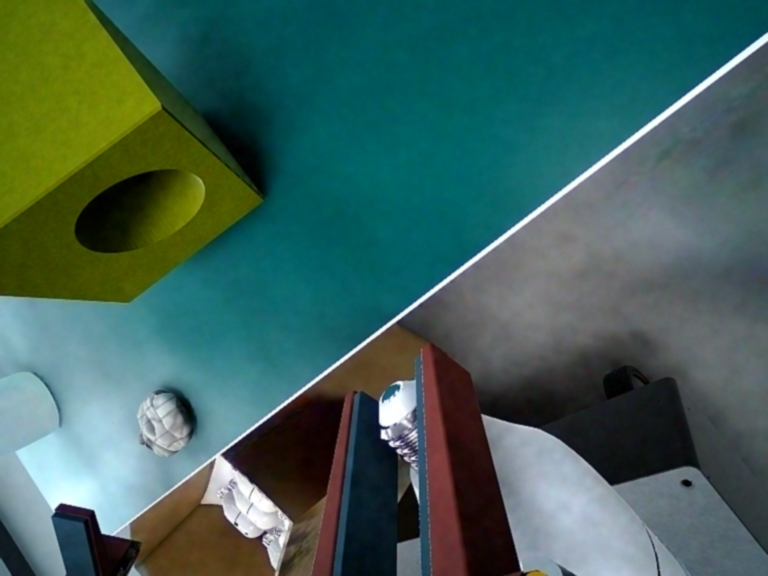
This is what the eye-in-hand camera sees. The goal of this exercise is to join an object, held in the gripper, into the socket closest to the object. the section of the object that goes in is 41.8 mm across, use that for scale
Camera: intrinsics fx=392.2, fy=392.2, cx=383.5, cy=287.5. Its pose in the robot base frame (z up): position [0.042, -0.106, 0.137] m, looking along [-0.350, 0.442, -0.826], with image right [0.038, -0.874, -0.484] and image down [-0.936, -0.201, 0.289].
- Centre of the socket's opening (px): (146, 213)
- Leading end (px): (389, 392)
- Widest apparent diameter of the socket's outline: 138 px
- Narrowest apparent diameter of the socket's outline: 70 px
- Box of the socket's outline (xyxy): [74, 169, 205, 253]
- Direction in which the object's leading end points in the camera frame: [-0.67, -0.72, -0.19]
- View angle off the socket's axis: 59.6°
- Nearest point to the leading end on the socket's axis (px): (316, 448)
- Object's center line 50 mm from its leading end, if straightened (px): (487, 522)
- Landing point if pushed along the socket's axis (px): (214, 159)
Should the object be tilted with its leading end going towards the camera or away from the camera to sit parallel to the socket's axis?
Away
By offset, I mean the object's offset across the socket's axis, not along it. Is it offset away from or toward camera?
Toward
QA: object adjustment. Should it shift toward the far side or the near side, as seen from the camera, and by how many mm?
Far side, 8 mm
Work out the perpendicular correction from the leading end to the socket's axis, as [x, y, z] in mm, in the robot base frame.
[-18.2, 17.2, 16.4]
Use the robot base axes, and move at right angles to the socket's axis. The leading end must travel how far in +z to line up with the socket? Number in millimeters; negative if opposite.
+16
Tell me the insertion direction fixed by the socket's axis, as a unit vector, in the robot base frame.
[0.69, 0.73, 0.00]
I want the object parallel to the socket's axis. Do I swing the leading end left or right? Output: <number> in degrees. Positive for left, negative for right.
-8.9
